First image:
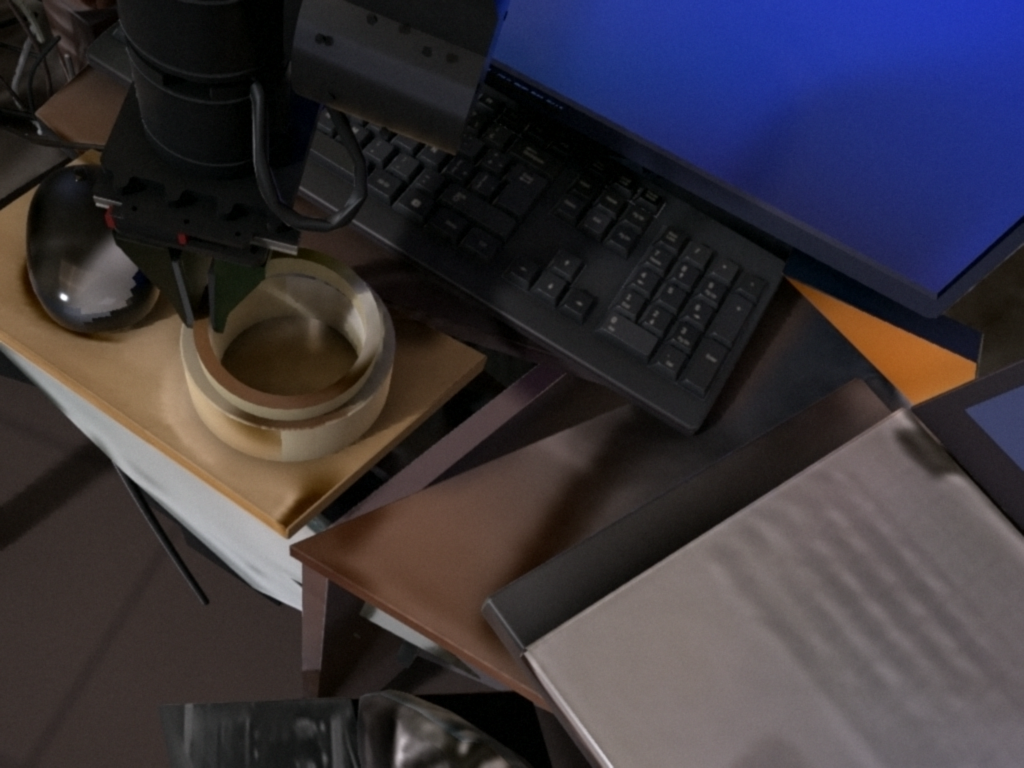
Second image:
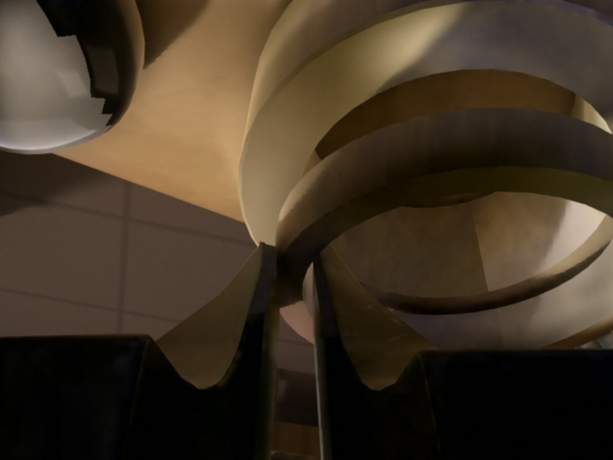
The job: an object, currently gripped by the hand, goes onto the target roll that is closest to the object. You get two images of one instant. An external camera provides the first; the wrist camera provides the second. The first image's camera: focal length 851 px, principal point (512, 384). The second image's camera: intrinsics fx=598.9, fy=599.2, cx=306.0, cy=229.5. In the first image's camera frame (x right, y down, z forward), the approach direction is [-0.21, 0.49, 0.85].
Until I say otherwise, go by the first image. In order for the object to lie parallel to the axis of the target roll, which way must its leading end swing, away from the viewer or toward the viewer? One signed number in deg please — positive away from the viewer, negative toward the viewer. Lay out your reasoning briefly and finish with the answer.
Leading end at (289, 337)
10 mm back along its center line: (289, 329)
If it were straight, that would be at (289, 327)
The difference has a component of 2.1 px toward the viewer
At about 1.68 px/mm, that's 2.1 / 1.68 = 1.2 mm
Its rear end leans asin(1.2 / 10) = 7° that way, so its leading end points away from the viewer
Final answer: -7
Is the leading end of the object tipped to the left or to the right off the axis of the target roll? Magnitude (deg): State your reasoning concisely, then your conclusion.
Leading end at (289, 337)
10 mm back along its center line: (289, 329)
If it were straight, that would be at (289, 327)
The difference has a component of 0.2 px to the left
At about 2.06 px/mm, that's 0.2 / 2.06 = 0.1 mm
Its rear end leans asin(0.1 / 10) = 1° that way, so its leading end points to the right
Final answer: 1° right
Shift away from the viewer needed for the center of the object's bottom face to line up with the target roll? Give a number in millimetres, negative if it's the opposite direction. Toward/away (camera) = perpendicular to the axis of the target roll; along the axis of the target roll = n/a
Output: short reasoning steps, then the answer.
The first image: leading end at (289, 337), target roll at (290, 336)
The second image: leading end at (455, 242), target roll at (452, 204)
Let g be the gap along the axis, d the offset away from the first image's camera, and s the offset to the right in the first image
s ≈ -0.6 mm
In the first image it looks -0.5 mm out along the axis: 0.54 g + 0.84 d = -0.5
In the second image it looks 9.5 mm out along the axis: 0.71 g - 0.7 d + 0.04 s = 9.5
Solving: g = 7.9 mm, d = -5.6 mm
Final answer: 5.6
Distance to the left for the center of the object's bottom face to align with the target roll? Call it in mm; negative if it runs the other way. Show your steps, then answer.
Leading end at (289, 337), target roll at (290, 336)
Gap along the axis ≈ 7.9 mm
Pushed straight on, it lands at (289, 345)
Its miss has a component of 1.3 px to the left
Scale that way ≈ 1.98 px/mm
Offset = 1.3 / 1.98 = 0.7 mm
Final answer: -0.7
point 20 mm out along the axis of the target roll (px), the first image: (290, 315)
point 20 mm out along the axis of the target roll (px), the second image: (463, 265)
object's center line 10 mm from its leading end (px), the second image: (460, 277)
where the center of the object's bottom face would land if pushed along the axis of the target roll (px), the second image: (451, 220)
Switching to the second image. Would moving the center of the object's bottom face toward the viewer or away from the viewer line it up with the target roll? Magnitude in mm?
5.5 mm toward
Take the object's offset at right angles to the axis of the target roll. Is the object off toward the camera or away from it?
away
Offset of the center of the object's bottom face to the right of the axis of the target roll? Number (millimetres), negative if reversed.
-1.0
